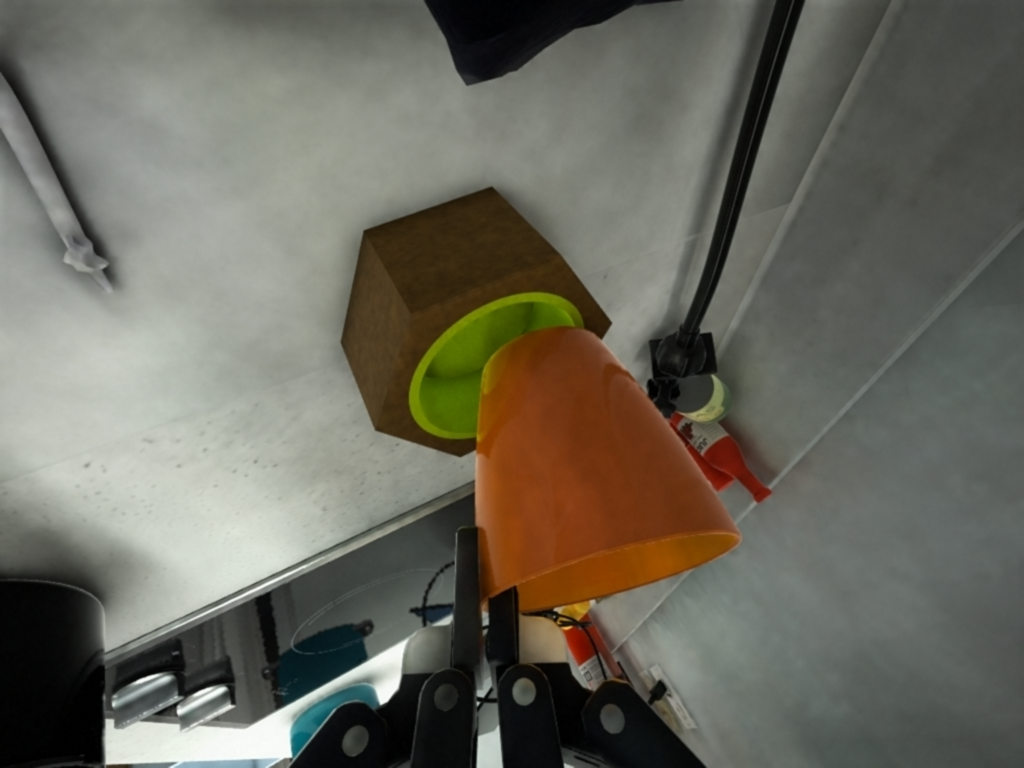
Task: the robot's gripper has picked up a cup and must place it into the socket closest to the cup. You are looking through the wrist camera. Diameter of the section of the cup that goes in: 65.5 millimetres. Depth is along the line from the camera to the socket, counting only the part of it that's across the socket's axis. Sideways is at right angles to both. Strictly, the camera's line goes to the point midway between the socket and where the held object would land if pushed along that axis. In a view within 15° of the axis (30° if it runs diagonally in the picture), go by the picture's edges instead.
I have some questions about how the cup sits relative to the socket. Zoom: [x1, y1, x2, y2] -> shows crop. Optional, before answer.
[280, 160, 790, 670]
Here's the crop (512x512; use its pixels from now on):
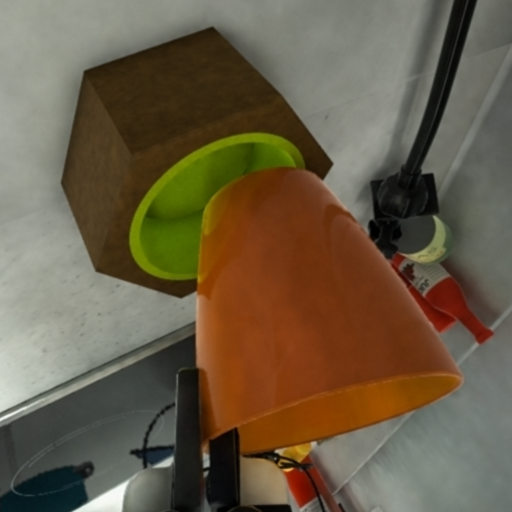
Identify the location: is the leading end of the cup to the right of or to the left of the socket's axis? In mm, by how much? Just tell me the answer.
right, 14.8 mm
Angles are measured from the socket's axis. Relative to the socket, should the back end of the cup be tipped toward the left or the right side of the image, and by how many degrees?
Toward the right side, 16.1 degrees
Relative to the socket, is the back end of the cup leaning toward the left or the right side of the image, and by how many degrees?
Toward the left side, 16.1 degrees
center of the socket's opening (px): (223, 215)
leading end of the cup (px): (264, 207)
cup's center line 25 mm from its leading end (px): (281, 262)
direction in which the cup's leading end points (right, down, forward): [-0.21, -0.81, 0.55]
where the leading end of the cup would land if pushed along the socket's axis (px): (255, 195)
